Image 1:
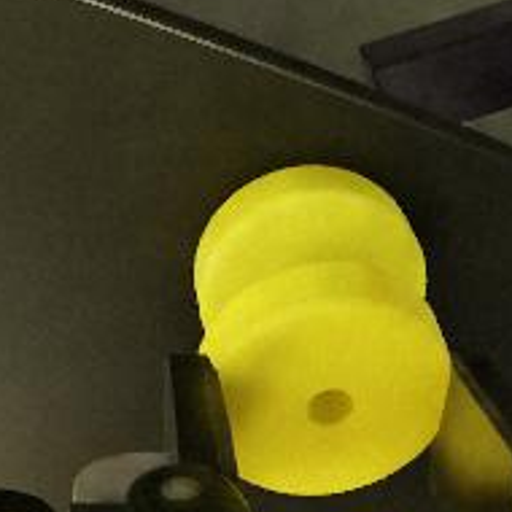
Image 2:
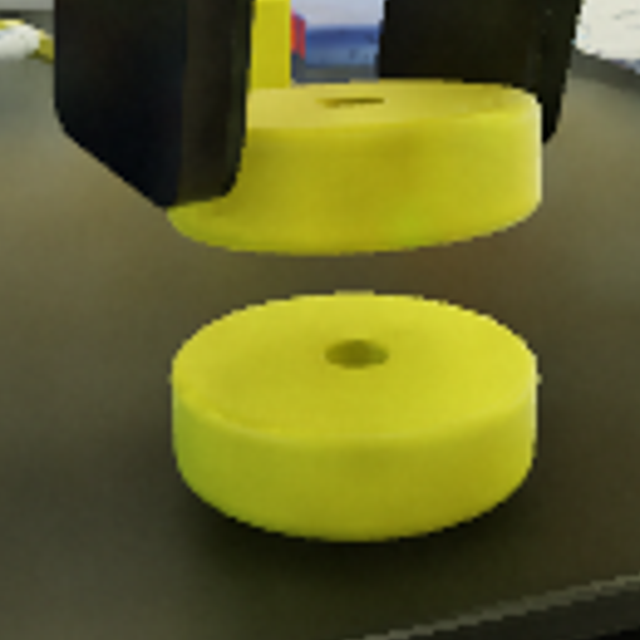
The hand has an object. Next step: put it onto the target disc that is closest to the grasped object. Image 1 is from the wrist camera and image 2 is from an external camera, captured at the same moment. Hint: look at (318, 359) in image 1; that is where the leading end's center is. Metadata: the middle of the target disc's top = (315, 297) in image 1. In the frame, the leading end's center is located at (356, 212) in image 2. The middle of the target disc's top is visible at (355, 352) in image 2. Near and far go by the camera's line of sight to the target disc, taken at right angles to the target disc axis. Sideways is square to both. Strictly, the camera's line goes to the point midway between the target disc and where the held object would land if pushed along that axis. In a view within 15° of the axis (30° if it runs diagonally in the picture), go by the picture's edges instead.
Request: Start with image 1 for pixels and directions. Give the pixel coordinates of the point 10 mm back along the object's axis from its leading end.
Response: (329, 404)
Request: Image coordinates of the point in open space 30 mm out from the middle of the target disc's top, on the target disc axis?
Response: (354, 411)
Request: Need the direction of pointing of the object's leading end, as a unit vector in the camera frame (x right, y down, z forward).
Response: [-0.03, -0.59, 0.80]
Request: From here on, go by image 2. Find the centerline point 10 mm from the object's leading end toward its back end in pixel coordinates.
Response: (350, 110)
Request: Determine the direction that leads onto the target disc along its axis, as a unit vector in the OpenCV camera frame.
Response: [-0.02, 0.95, 0.32]
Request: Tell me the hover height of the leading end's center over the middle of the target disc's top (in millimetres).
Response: 14
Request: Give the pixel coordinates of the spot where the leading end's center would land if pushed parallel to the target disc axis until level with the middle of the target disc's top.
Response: (355, 341)
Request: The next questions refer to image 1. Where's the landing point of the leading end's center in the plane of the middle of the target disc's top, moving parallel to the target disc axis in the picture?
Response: (303, 310)
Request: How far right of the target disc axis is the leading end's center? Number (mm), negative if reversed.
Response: -3
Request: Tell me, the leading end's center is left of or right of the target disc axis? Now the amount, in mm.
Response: 3 mm left
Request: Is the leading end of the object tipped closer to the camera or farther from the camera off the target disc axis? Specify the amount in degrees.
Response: 5° closer
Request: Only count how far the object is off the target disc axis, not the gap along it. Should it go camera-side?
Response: Yes.
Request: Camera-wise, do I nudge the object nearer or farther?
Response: nearer
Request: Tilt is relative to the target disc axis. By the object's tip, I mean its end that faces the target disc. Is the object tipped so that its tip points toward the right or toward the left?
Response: Its tip points toward the right.
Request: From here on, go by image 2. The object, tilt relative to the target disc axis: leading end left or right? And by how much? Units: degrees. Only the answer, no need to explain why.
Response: 3° right
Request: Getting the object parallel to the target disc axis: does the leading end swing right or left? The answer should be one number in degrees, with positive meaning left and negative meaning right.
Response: 3
